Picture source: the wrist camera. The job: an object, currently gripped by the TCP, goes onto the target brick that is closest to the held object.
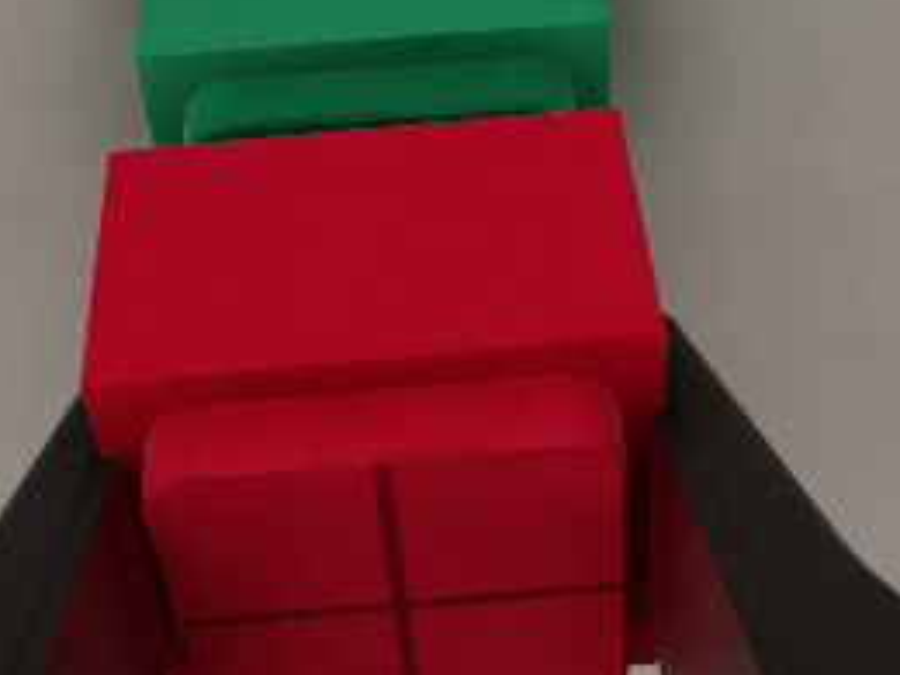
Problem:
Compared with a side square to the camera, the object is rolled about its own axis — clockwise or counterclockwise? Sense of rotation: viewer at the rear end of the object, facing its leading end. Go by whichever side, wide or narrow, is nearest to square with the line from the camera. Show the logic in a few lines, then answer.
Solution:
Across its leading end, its midline runs from (151, 326) to (619, 285)
Square to the camera, that would run from (149, 318) to (619, 293)
So it's rolled about 3° counterclockwise
=> Counterclockwise
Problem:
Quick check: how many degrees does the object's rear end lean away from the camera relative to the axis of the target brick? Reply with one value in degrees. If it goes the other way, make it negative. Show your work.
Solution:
If it were straight, the object would be seen about 48° from end-on
It's seen about 46° from end-on
Its rear end leans 48 - 46 = 2° towards the camera, so its leading end points away from the camera
=> -2
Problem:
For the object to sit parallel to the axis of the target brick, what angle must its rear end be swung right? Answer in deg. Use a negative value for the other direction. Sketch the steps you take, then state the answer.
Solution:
Leading end at (385, 305)
20 mm back along its center line: (397, 548)
If it were straight, that would be at (394, 558)
The difference has a component of 3.3 px right
At about 16.85 px/mm, that's 3.3 / 16.85 = 0.2 mm
Its rear end leans asin(0.2 / 20) = 1° that way, so its leading end points left
=> -1
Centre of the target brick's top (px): (391, 254)
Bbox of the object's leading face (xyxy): [107, 104, 619, 475]
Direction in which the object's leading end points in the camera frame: [-0.06, -0.65, 0.76]
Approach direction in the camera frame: [-0.05, -0.68, 0.73]
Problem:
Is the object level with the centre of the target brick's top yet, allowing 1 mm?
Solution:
No
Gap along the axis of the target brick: 5.6 mm
